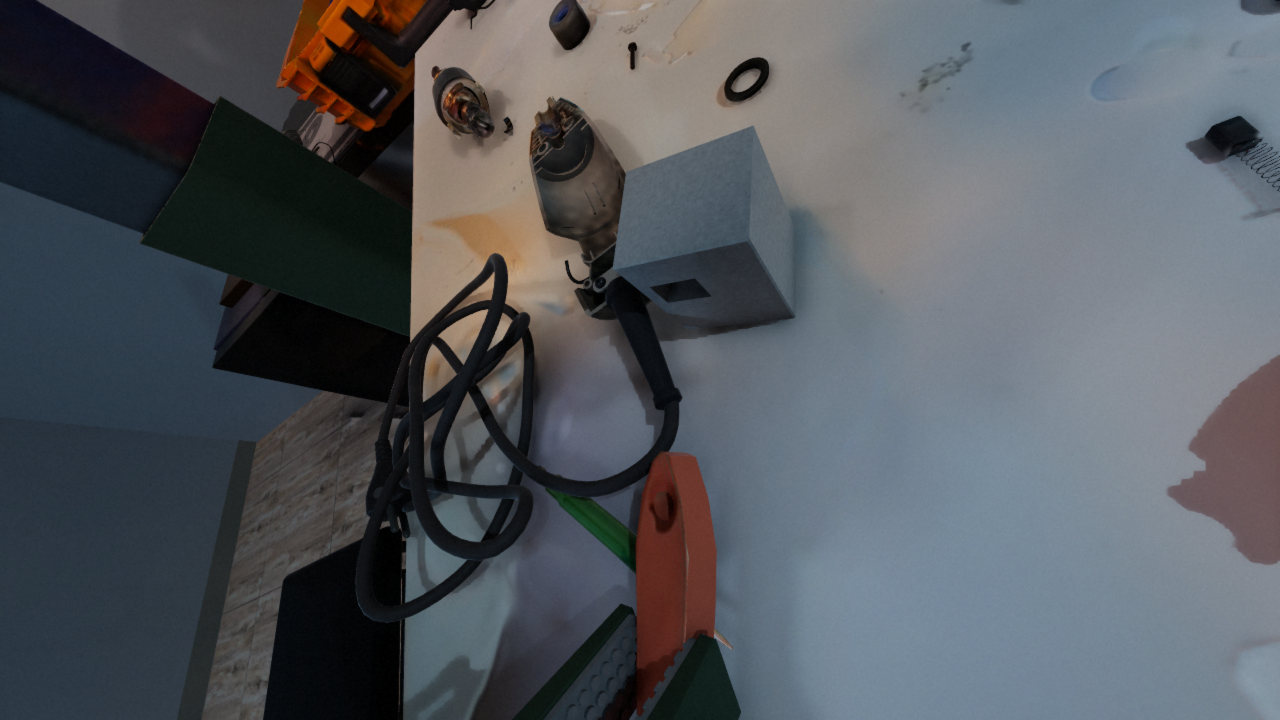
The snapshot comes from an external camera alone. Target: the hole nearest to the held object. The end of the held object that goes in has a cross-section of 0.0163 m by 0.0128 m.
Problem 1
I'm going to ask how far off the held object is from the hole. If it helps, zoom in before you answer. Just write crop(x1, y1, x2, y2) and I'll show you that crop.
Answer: crop(410, 90, 990, 670)
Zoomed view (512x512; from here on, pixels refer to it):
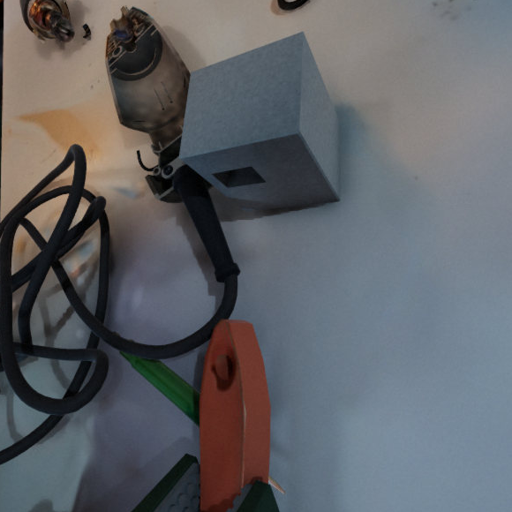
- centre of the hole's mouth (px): [238, 177]
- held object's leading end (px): [235, 319]
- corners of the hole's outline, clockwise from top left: [210, 173], [251, 166], [266, 182], [227, 187]
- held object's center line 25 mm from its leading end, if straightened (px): [229, 396]
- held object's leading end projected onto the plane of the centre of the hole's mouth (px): [247, 175]
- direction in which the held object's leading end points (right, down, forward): [0.06, -0.98, 0.20]
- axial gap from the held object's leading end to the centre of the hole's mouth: 55.2 mm

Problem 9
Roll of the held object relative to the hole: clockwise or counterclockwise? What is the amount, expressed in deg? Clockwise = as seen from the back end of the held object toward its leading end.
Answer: 12 degrees counterclockwise

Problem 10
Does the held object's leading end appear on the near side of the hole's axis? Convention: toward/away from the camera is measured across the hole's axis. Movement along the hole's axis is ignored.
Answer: yes

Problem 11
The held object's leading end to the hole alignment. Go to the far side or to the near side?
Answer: far side

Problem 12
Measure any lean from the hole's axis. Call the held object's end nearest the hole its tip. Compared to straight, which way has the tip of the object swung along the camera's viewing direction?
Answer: Toward the camera

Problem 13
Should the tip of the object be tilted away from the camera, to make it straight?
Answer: Yes
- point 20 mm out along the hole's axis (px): [234, 225]
